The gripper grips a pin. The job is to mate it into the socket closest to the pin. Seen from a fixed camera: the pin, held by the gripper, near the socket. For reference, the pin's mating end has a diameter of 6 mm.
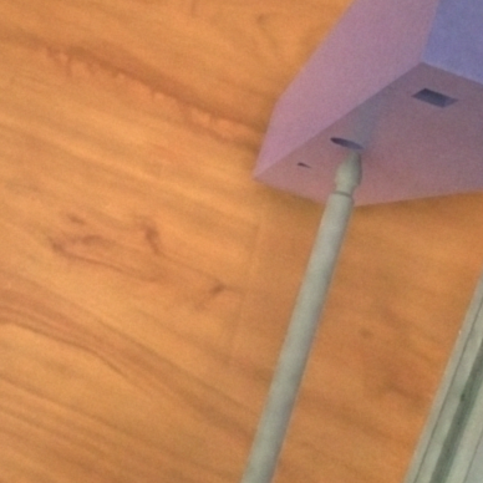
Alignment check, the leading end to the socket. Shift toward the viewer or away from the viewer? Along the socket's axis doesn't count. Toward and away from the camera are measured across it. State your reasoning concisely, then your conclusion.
Leading end at [355, 152], socket at [346, 143]
Gap along the axis ≈ 0.2 mm
Pushed straight in, it lands at [356, 152]
Its miss has a component of 5.6 px away from the viewer
Scale that way ≈ 0.95 px/mm
Offset = 5.6 / 0.95 = 5.9 mm
Answer: Toward

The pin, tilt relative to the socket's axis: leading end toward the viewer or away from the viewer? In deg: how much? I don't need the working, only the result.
Away, 8°

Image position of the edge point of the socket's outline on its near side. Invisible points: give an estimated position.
[347, 139]

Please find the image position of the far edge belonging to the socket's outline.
[345, 147]

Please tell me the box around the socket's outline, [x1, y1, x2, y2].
[330, 137, 363, 149]

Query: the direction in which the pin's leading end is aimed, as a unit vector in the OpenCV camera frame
[0.31, -0.92, 0.22]

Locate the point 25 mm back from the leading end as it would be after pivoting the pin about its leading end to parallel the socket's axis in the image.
[324, 255]

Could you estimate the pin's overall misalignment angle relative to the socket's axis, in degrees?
8°
